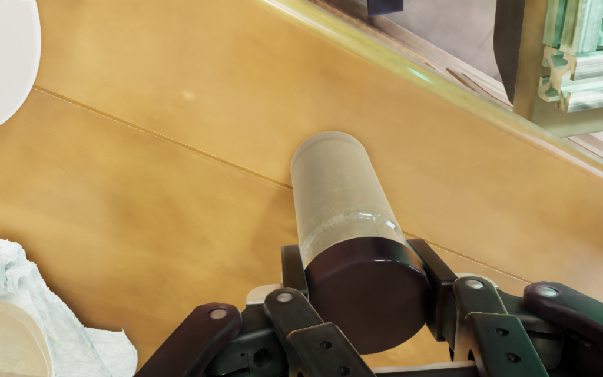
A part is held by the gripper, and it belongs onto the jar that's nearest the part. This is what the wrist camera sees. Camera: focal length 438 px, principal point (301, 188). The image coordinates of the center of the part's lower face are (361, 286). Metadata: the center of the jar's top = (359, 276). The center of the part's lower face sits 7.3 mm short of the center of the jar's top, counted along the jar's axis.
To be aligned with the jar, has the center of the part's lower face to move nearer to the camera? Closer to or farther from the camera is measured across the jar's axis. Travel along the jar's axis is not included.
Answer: No

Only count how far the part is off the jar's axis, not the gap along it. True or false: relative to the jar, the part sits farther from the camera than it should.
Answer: False

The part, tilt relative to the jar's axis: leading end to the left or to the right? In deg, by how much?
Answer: Left, 0.3°

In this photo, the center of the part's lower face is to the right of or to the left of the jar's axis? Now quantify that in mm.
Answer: 0 mm
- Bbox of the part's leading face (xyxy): [298, 235, 422, 329]
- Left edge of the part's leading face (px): (300, 301)
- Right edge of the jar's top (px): (410, 263)
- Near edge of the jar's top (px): (348, 237)
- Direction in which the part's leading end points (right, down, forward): [-0.08, -0.52, 0.85]
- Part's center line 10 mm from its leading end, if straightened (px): (367, 307)
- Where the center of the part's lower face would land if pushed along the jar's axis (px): (357, 271)
